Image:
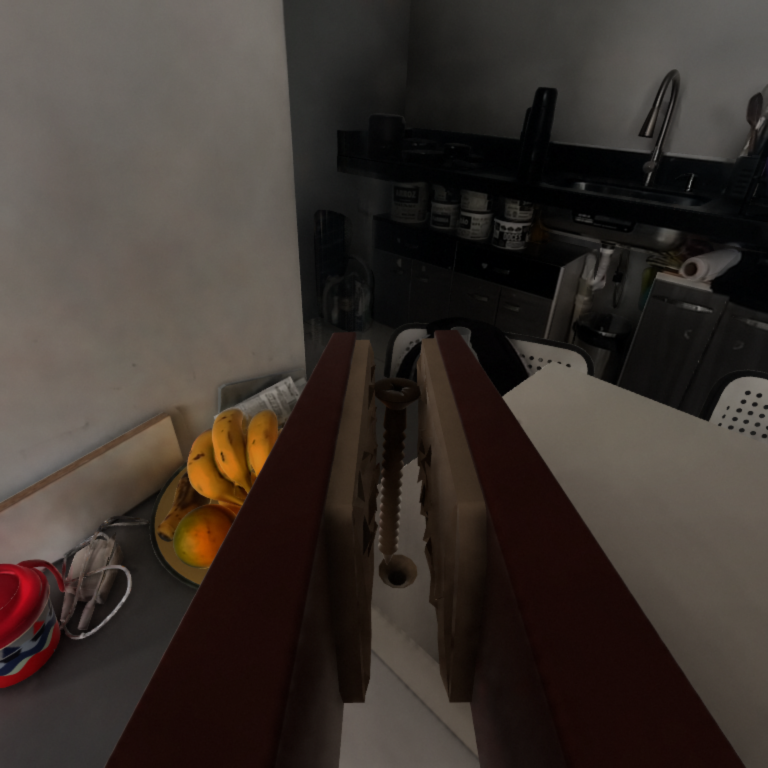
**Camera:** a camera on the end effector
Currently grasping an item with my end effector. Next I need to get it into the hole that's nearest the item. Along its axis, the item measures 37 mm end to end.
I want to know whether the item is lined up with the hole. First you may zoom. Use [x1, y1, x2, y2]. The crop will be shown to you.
[260, 420, 500, 660]
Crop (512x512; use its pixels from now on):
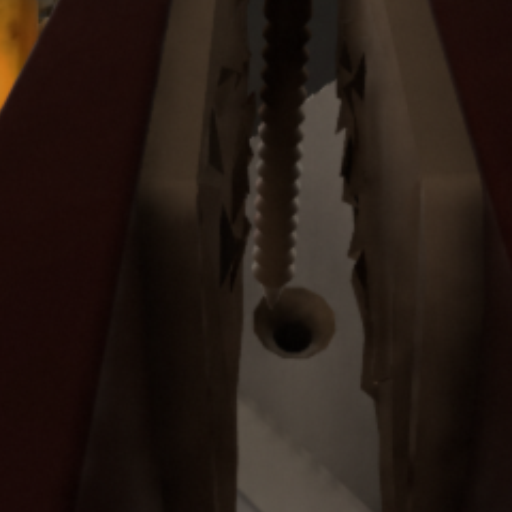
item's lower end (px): (271, 311)
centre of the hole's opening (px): (294, 321)
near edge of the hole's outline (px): (292, 353)
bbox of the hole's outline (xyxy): [259, 292, 329, 352]
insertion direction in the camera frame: [-0.04, 0.85, 0.53]
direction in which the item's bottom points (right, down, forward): [-0.04, 0.89, 0.46]
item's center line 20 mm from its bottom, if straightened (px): (282, 140)
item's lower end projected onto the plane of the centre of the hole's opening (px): (268, 358)
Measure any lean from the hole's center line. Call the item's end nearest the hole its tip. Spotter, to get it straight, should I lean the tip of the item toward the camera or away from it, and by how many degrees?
Away from the camera, 5°
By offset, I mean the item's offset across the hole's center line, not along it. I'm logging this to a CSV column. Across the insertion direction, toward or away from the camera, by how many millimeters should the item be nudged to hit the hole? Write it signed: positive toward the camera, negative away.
-4.0
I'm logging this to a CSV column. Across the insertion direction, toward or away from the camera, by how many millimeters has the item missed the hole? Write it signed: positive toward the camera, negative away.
4.0
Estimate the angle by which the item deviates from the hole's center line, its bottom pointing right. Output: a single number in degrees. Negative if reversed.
0
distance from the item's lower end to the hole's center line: 4.5 mm
